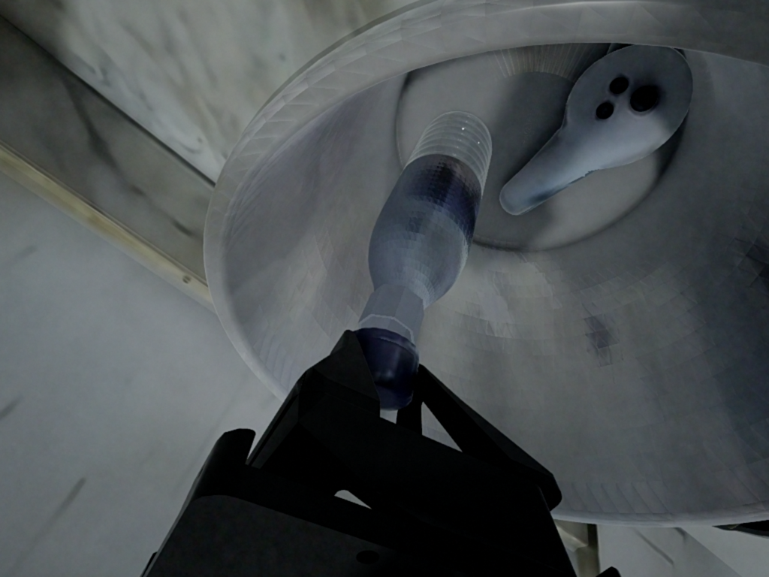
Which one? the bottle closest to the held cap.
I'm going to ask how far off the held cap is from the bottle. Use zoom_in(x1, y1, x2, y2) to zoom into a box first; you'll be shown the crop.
zoom_in(310, 250, 450, 390)
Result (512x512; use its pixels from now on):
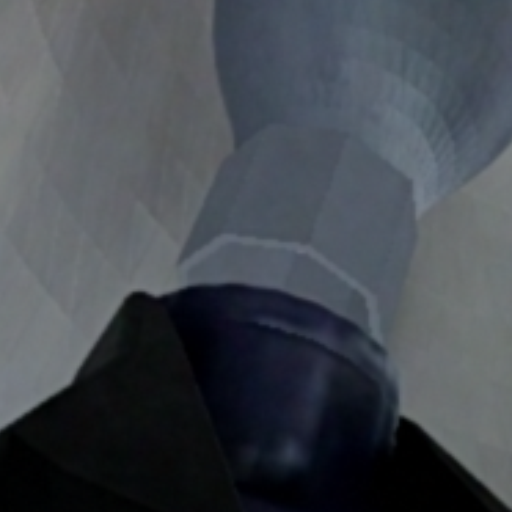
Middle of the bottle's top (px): (279, 309)
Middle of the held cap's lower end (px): (267, 353)
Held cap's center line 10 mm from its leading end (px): (248, 424)
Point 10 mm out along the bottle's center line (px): (257, 369)
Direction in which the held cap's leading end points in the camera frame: [0.22, -0.75, 0.62]
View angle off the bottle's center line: 54°
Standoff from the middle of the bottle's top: 10.9 mm
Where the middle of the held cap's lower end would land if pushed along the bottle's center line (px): (291, 286)
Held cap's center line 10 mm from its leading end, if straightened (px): (243, 419)
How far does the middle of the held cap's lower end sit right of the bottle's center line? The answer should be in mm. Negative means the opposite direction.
0.5
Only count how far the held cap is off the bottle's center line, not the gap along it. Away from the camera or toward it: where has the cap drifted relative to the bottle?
Toward it
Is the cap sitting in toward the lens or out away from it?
in
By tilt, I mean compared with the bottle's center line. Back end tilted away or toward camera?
away
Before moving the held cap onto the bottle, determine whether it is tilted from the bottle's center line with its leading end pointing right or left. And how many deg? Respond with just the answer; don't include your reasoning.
5° left
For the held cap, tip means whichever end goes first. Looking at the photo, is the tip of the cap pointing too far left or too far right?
It's pointing too far left.
